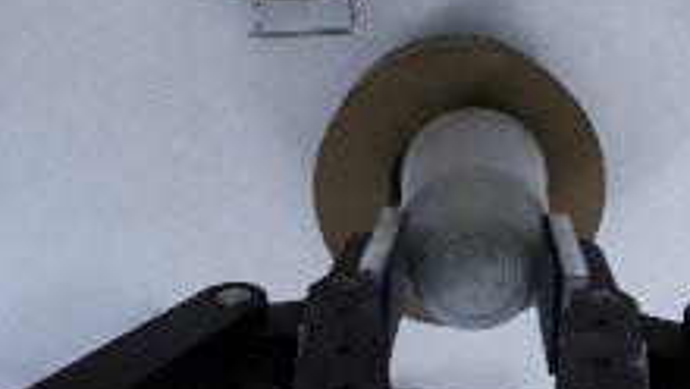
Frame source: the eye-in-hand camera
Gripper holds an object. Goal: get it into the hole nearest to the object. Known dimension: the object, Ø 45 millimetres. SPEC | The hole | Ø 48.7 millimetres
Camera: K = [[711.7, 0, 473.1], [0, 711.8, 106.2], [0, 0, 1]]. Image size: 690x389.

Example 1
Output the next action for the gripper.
Swing the object's rear end 3.3° right, pivoting on its leading end. Shift the object 5 mm left and 8 mm to the far side. Then push it straight in.

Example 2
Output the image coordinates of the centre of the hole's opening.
(461, 193)

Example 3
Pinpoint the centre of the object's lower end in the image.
(473, 177)

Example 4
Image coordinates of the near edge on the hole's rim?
(449, 121)

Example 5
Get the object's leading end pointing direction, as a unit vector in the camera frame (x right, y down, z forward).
[0.00, -0.22, 0.98]

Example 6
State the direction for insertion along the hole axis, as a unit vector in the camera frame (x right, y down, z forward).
[-0.06, -0.20, 0.98]

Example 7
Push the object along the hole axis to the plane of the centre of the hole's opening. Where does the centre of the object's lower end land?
(472, 168)

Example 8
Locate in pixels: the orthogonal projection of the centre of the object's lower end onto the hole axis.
(462, 202)
